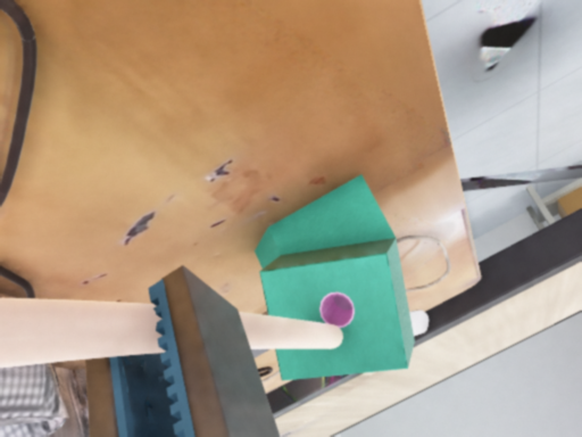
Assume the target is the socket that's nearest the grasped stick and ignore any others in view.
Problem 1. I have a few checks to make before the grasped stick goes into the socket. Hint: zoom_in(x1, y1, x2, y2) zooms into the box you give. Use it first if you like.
zoom_in(280, 290, 400, 410)
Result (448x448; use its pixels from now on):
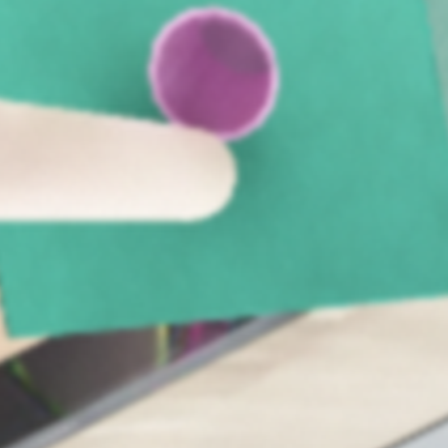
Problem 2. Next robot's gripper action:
Swing the grasped stick's tail end 3.2° right and 17.3° down in the image, pivoting on its leading end. Move the grasped stick 9.1 mm up in the image. Then guide it straight in.
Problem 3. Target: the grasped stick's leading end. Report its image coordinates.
(192, 173)
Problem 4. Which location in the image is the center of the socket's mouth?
(213, 74)
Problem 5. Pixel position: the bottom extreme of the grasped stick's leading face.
(188, 219)
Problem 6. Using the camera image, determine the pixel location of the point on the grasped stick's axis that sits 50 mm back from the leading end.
(75, 179)
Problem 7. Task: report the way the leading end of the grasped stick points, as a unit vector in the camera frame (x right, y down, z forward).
[0.30, 0.15, 0.94]
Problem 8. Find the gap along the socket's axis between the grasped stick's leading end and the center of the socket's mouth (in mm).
11.0 mm
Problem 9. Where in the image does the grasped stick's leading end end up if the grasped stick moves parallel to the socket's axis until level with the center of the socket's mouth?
(209, 145)
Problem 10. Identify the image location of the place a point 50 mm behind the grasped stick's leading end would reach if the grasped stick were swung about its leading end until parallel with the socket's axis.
(96, 329)
